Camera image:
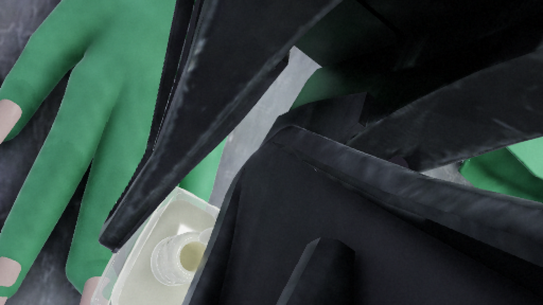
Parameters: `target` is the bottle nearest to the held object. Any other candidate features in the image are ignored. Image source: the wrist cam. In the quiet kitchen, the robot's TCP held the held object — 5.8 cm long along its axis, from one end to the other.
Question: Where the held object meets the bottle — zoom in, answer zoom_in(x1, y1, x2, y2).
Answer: zoom_in(140, 190, 250, 300)
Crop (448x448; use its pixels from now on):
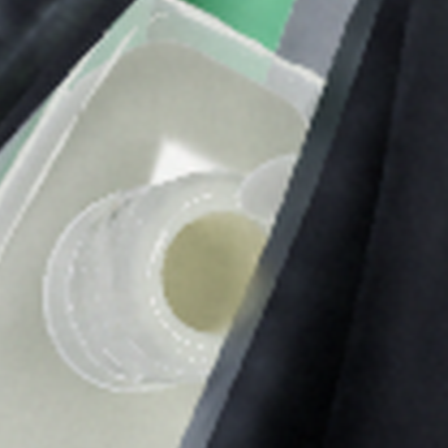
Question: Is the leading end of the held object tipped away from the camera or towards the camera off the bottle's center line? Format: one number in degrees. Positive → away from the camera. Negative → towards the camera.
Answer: -2
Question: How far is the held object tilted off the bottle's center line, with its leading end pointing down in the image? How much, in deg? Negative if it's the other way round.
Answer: -7
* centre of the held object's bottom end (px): [258, 189]
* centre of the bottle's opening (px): [221, 271]
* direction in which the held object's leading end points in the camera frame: [-0.52, 0.14, 0.84]
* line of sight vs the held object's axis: 24°
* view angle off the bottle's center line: 21°
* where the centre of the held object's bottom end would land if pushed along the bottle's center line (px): [204, 206]
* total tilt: 7°
